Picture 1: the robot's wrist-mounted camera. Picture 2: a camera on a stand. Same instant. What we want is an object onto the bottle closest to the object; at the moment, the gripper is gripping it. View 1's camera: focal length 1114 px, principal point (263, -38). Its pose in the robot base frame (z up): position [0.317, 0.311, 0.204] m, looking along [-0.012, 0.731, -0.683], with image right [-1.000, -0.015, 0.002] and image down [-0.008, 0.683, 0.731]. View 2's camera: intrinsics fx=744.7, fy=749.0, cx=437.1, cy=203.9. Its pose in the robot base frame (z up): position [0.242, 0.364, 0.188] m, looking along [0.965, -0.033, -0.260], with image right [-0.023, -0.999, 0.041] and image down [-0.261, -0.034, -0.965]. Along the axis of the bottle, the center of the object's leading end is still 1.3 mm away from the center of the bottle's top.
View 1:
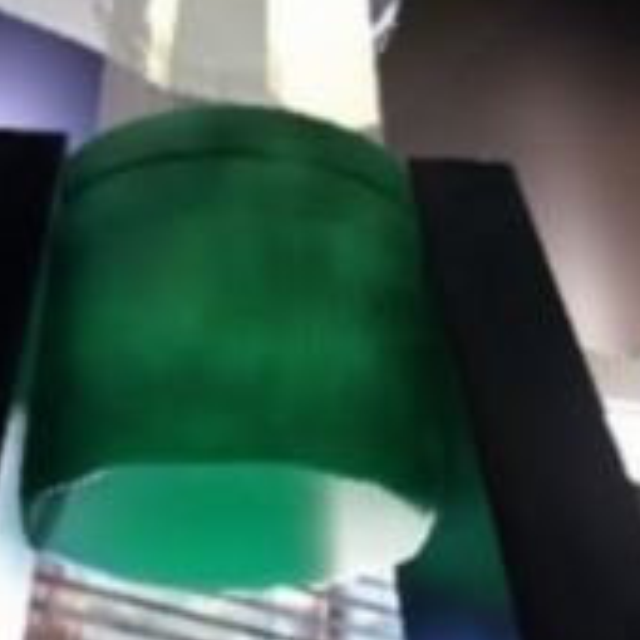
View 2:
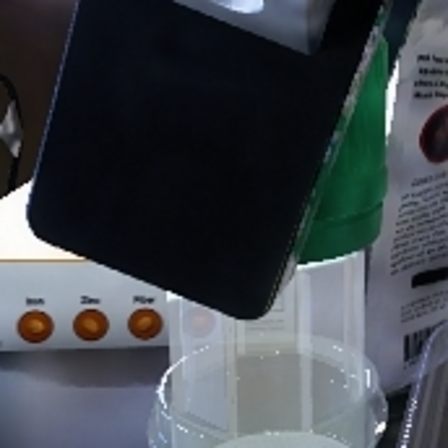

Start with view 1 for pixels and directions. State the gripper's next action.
It's lined up and straight, so guide it straight on.
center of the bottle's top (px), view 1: (243, 189)
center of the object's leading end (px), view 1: (233, 211)
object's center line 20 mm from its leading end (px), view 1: (226, 521)
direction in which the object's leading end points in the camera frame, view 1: [0.00, -0.72, 0.69]
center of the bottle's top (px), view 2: (267, 242)
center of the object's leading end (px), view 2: (261, 228)
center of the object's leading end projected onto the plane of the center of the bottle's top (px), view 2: (261, 240)
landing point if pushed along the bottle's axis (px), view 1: (233, 195)
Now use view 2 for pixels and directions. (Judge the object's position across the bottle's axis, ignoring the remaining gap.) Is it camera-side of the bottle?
No.
